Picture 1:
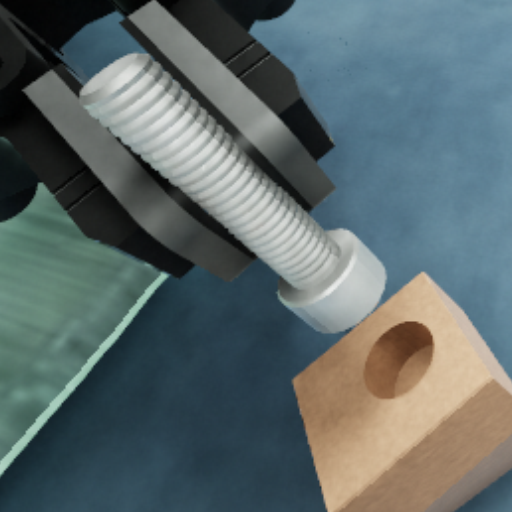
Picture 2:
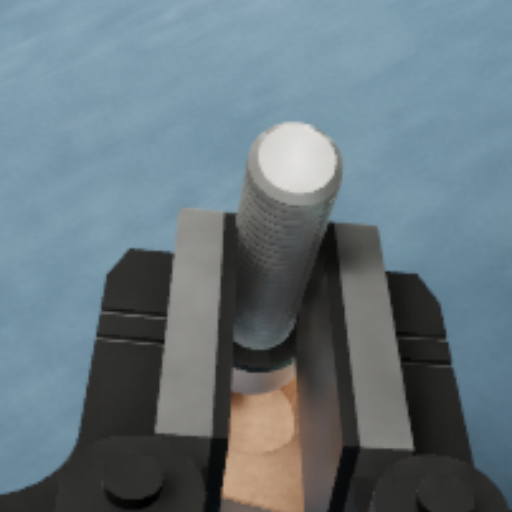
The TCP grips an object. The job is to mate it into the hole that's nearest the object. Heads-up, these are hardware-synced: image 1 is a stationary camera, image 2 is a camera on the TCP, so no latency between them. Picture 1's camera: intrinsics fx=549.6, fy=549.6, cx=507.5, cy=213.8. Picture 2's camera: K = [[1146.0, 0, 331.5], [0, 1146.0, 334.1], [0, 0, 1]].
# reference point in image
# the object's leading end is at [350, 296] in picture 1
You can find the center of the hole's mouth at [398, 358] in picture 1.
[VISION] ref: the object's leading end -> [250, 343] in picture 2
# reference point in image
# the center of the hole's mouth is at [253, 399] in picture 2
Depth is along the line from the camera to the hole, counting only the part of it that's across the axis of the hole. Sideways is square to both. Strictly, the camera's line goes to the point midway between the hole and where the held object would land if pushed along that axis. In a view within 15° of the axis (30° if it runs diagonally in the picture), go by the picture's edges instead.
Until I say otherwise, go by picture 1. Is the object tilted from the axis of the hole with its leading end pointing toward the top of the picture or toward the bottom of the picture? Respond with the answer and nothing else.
Down
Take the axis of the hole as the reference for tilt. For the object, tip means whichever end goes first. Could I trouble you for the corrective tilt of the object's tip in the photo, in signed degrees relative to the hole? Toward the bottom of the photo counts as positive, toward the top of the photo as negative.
-3°
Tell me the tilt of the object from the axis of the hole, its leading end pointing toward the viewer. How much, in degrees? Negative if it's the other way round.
-1
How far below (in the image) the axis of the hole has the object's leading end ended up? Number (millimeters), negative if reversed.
-3.6
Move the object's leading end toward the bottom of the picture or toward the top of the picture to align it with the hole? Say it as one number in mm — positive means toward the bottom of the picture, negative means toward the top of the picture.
3.6
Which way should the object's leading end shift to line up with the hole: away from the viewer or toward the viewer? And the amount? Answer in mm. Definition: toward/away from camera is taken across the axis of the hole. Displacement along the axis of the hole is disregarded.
1.5 mm away
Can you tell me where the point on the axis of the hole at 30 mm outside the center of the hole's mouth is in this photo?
[297, 283]
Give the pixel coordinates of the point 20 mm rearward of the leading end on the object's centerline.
[275, 227]
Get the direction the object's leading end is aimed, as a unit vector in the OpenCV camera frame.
[0.39, 0.64, 0.67]
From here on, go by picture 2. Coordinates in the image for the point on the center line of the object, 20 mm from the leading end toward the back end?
[265, 282]
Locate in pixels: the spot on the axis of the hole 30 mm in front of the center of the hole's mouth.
[288, 328]
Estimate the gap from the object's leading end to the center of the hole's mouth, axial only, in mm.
20.8
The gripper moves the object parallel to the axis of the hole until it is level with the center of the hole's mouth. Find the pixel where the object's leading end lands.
[230, 391]
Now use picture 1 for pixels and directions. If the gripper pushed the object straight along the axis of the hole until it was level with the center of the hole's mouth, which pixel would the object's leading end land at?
[413, 347]
